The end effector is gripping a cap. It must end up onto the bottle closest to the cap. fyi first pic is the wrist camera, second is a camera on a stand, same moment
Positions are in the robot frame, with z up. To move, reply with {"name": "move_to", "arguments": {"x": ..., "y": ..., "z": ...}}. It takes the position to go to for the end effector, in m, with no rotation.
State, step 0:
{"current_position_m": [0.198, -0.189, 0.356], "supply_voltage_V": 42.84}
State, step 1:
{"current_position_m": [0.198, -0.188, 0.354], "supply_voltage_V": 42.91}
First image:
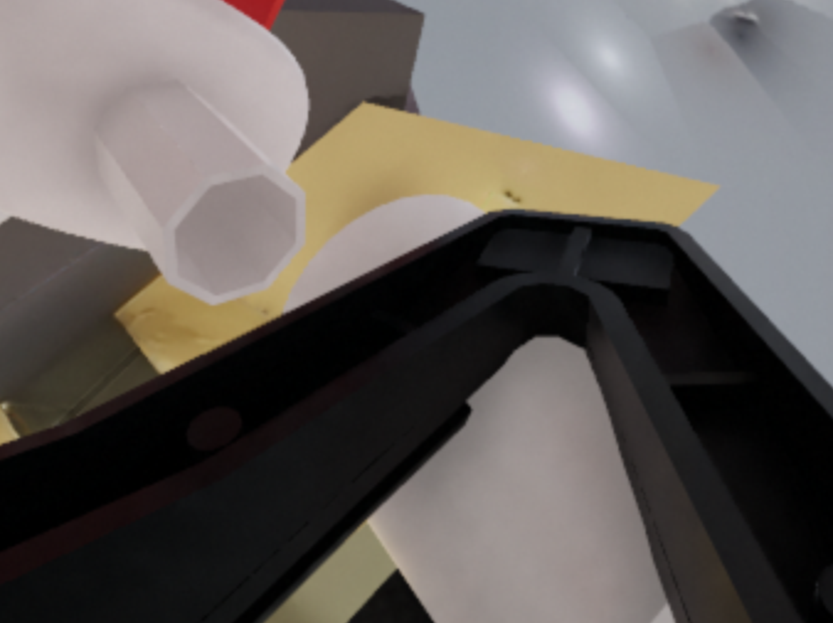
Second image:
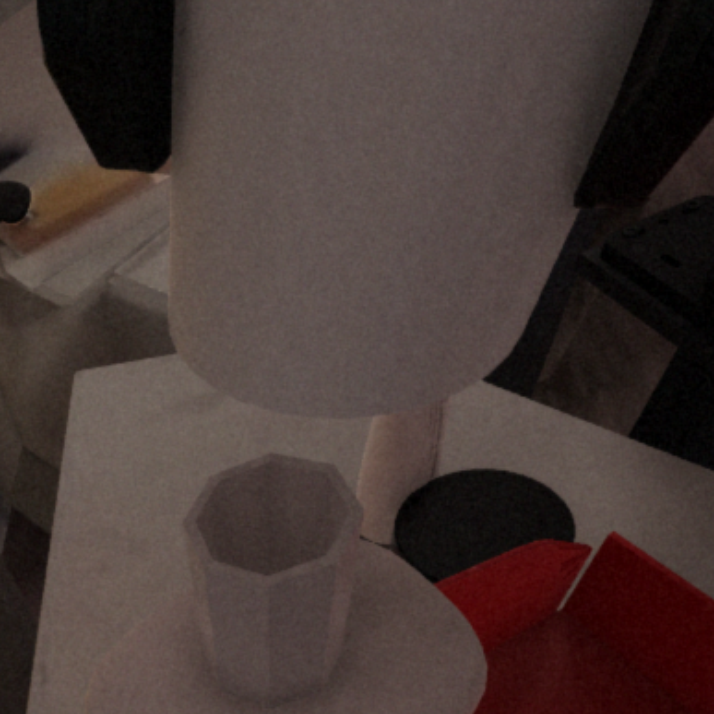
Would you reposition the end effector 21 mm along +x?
{"name": "move_to", "arguments": {"x": 0.219, "y": -0.188, "z": 0.354}}

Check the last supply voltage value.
42.91 V

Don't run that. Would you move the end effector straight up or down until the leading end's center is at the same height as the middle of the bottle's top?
{"name": "move_to", "arguments": {"x": 0.198, "y": -0.188, "z": 0.323}}
